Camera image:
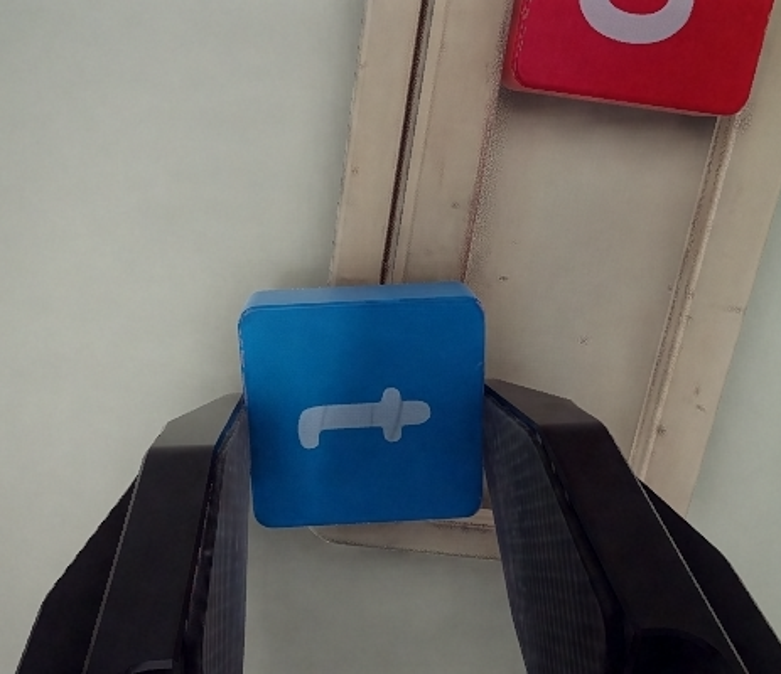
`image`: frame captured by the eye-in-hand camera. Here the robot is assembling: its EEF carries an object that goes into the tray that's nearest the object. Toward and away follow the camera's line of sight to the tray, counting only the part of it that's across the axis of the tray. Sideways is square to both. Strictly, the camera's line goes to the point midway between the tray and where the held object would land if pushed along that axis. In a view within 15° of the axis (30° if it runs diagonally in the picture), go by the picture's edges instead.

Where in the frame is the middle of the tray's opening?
(568, 329)
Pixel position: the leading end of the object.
(361, 393)
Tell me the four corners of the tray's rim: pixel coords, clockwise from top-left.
(501, 76), (739, 110), (625, 540), (422, 518)
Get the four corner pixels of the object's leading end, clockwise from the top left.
(242, 290), (472, 279), (471, 486), (259, 497)
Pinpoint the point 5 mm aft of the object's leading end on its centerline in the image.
(363, 406)
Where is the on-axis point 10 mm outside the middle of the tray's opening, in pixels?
(591, 349)
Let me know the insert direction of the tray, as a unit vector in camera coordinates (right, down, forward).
[-0.02, -0.28, 0.96]
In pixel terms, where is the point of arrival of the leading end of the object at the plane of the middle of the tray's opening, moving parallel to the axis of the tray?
(360, 381)
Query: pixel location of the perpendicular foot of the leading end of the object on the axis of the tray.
(579, 339)
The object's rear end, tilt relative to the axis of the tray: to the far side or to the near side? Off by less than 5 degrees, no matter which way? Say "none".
none
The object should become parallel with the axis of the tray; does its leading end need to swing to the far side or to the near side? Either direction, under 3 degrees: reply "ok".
ok
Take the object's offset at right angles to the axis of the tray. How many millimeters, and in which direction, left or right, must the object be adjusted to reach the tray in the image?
30.8 mm, right
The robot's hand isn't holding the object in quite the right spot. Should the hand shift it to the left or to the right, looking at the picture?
It should shift it to the right.
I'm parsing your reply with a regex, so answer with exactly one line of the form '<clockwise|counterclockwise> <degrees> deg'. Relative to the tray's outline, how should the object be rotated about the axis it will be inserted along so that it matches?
clockwise 9.9 deg
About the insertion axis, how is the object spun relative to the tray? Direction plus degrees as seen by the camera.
CCW 9.9°
